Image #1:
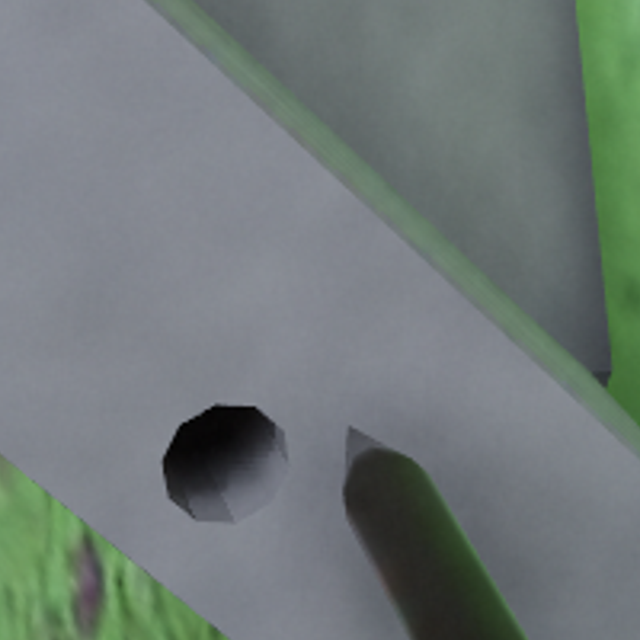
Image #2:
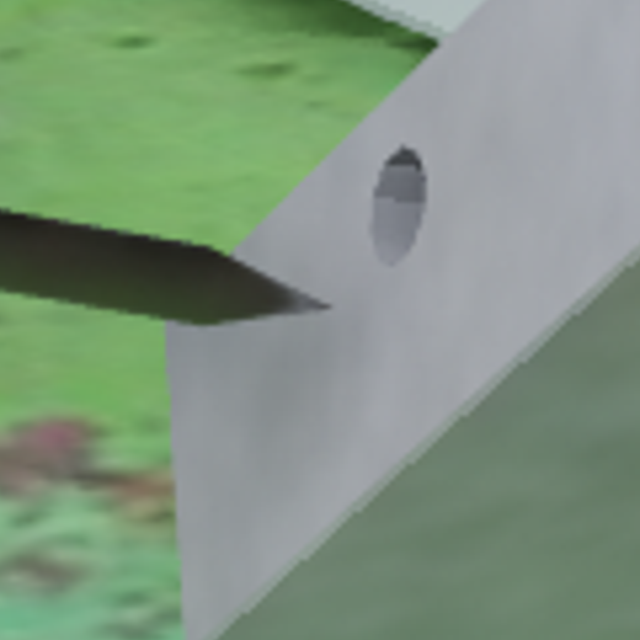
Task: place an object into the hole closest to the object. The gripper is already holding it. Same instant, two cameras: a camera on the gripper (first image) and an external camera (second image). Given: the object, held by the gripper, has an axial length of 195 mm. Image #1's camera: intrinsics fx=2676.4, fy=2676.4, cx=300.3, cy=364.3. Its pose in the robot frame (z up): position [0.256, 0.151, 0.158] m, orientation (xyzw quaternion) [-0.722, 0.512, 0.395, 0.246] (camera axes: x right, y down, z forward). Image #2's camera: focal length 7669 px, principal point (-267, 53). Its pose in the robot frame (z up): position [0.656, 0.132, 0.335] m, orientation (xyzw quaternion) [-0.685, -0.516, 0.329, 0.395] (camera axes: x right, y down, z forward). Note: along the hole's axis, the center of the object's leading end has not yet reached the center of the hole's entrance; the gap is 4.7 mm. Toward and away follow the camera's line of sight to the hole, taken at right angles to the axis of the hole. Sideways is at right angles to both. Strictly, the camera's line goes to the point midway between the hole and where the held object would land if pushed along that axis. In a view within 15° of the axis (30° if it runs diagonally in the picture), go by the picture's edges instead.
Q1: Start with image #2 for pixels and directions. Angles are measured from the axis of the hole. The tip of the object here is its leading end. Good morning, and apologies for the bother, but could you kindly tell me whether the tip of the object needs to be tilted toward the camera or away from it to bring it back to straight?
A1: Away
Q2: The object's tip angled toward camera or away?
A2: toward
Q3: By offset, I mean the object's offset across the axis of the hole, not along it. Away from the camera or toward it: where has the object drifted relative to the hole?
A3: Toward it
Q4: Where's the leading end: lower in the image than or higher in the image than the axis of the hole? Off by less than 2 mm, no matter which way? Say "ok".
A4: lower
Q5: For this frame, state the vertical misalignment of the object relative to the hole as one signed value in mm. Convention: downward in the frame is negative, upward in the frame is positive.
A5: -8 mm
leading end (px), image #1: (347, 425)
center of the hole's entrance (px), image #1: (226, 464)
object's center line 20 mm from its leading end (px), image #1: (432, 577)
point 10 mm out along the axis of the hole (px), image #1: (256, 523)
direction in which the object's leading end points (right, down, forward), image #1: [-0.24, -0.44, 0.87]
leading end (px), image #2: (334, 308)
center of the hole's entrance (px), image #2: (398, 206)
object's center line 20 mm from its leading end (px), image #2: (76, 263)
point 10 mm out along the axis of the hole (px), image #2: (275, 184)
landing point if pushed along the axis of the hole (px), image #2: (391, 318)
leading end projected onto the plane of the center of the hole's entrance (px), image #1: (331, 400)
